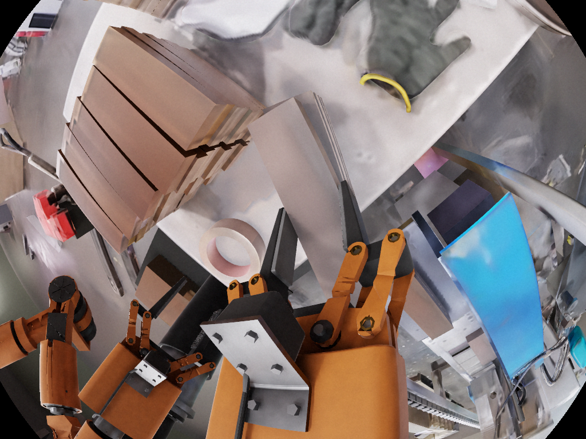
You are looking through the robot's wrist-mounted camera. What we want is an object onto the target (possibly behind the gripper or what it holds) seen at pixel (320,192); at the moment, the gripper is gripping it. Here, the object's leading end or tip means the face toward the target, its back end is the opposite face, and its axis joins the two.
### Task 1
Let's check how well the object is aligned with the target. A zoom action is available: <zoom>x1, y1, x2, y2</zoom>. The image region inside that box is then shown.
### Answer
<zoom>170, 0, 480, 310</zoom>
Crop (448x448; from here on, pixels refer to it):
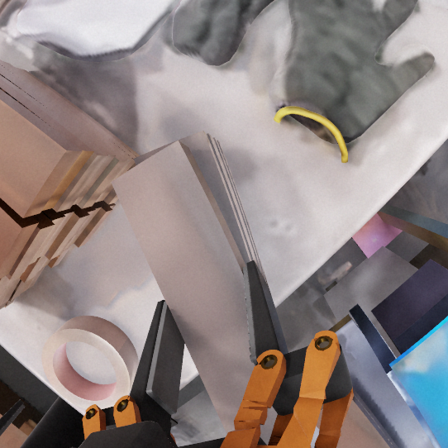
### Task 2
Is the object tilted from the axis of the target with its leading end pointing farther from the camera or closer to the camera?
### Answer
Farther
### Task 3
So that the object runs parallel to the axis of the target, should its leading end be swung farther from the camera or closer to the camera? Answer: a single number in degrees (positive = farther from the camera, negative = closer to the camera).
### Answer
-7.6
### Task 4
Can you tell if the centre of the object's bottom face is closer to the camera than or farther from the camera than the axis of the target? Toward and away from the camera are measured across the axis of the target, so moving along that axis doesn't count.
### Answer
Farther
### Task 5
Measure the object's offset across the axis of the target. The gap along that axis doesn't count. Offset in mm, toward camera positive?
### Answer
-6.1 mm
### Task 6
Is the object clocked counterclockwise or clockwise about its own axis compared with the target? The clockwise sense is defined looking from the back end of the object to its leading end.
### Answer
Counterclockwise
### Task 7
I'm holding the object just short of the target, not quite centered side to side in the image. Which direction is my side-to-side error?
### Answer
Rightward.
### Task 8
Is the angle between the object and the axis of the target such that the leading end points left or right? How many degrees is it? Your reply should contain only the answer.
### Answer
Right, 10.7°
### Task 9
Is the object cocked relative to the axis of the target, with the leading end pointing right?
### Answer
Yes
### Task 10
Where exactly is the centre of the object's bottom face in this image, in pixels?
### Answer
(219, 301)
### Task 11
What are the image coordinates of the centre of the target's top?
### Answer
(217, 277)
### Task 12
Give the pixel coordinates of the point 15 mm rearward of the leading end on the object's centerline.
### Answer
(212, 307)
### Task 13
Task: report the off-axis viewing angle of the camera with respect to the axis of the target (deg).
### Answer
18.6°
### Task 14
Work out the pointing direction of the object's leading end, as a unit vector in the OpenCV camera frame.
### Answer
[0.35, -0.25, 0.90]
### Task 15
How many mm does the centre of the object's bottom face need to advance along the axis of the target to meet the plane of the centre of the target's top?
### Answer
22.3 mm
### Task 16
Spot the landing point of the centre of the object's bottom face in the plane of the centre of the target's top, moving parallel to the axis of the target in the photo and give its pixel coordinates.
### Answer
(222, 288)
